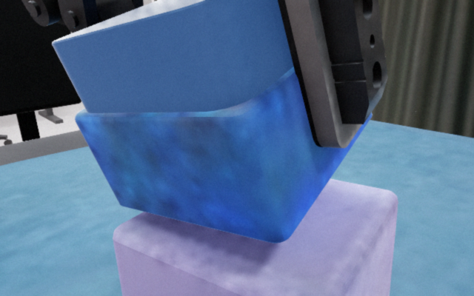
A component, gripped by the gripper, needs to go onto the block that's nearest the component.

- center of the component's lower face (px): x=246, y=159
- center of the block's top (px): x=263, y=206
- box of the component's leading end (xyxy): [115, 113, 375, 247]
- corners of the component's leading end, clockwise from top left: x=115, y=205, x=227, y=114, x=375, y=113, x=284, y=247
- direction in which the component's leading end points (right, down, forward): [0.29, 0.85, 0.44]
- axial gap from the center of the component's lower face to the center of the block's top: 15.3 mm
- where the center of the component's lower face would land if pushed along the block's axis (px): x=248, y=201

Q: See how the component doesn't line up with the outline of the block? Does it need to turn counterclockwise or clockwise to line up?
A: counterclockwise

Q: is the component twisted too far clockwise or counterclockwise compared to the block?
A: clockwise

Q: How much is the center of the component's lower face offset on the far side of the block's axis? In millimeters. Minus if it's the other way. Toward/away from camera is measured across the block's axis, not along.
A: 4.3

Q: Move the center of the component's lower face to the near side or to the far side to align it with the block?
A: near side

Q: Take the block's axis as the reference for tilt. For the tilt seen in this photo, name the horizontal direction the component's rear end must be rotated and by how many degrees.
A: Right, 14.1°

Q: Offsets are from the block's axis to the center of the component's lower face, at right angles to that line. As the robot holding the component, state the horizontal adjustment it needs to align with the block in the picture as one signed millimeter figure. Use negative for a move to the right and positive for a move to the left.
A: -4.9 mm

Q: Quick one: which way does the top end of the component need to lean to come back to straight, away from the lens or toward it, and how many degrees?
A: Away from the lens, 9.1°
